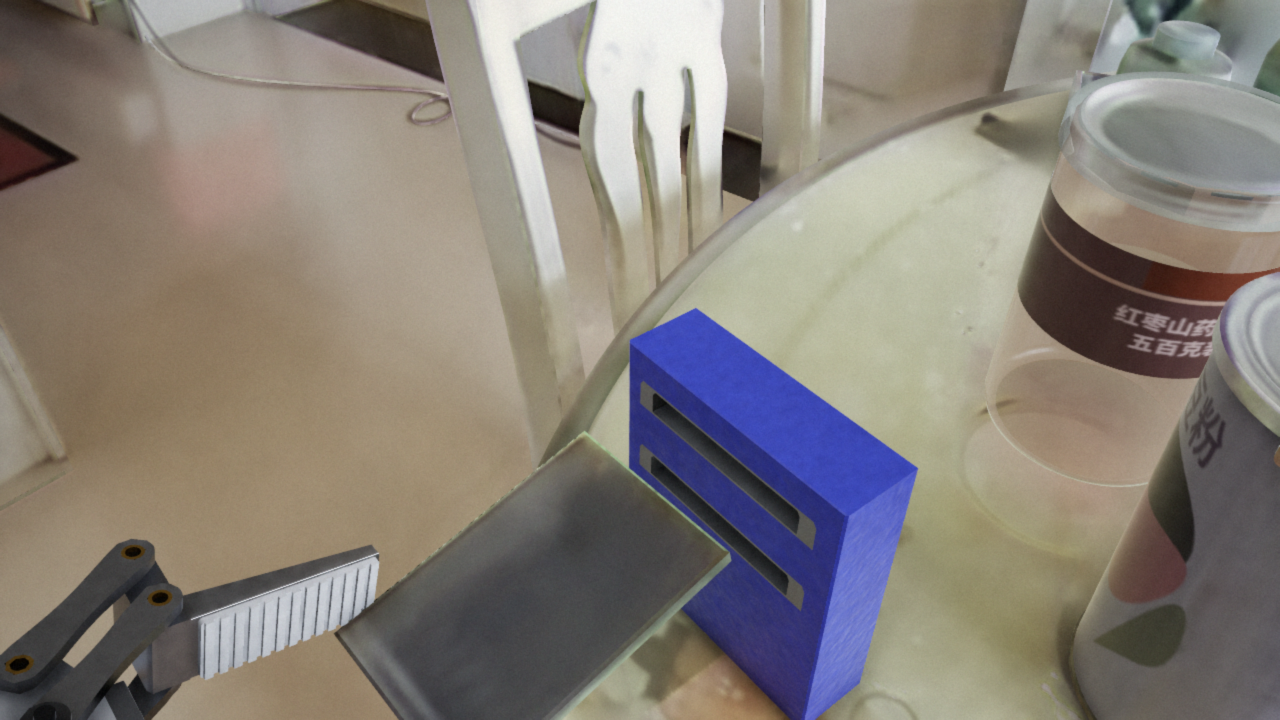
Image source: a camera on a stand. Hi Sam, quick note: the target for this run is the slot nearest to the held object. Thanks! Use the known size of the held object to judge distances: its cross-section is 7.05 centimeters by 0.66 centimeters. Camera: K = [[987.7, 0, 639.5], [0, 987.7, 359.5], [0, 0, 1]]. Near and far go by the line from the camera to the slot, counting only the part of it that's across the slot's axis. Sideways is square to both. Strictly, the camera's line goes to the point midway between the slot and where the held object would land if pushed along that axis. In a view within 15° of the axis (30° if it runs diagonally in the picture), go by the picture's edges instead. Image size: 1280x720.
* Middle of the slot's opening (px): [720, 458]
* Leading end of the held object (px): [653, 491]
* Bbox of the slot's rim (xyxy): [652, 390, 800, 534]
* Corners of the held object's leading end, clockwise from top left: [583, 428], [729, 550], [731, 560], [587, 439]
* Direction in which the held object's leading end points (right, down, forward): [0.73, -0.58, 0.36]
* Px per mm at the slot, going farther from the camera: 1.5
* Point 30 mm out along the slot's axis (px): [653, 498]

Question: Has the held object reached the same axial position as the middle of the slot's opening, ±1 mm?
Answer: No
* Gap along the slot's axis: 29.0 mm
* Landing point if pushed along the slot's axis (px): [719, 452]

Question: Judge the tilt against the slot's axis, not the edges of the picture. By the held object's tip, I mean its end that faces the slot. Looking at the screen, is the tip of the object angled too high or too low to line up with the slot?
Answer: Too high

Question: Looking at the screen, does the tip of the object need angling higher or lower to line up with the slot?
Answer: Lower

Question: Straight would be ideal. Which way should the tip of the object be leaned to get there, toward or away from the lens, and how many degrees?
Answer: Away from the lens, 9°

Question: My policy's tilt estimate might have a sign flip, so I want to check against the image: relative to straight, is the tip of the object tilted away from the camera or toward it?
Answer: The tip is tilted toward the camera.

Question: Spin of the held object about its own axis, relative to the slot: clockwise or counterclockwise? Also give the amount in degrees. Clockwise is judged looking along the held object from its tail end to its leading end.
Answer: 1 degree clockwise
